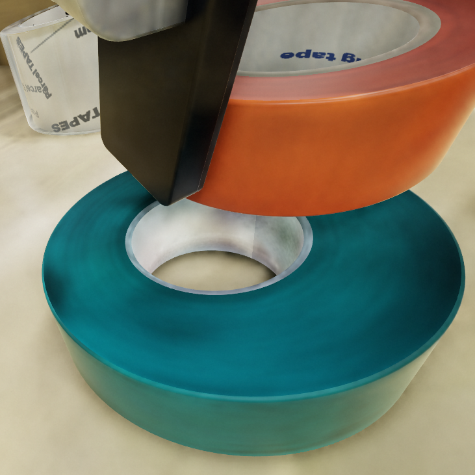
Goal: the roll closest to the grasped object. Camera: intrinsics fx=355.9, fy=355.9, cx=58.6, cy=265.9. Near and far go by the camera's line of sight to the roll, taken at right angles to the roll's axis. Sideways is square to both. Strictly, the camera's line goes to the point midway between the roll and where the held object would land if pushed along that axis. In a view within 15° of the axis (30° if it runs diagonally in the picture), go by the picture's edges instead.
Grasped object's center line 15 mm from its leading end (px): (288, 55)
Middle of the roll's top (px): (209, 230)
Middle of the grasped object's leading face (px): (270, 135)
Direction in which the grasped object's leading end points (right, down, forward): [0.21, 0.68, 0.70]
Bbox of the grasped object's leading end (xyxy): [139, 82, 445, 218]
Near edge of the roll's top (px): (186, 393)
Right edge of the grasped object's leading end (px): (442, 132)
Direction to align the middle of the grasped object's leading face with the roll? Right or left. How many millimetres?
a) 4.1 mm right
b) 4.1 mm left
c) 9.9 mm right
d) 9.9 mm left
d
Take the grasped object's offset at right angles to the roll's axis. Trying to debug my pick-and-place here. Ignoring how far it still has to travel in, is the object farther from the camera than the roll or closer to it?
Farther
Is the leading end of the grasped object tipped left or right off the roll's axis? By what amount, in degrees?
Left, 5°
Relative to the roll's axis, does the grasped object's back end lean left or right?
Right
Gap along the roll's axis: 10.8 mm
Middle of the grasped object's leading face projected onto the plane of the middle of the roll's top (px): (265, 182)
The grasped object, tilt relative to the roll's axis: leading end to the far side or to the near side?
Far side
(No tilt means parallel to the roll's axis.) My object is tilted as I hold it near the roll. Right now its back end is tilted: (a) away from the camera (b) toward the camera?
b
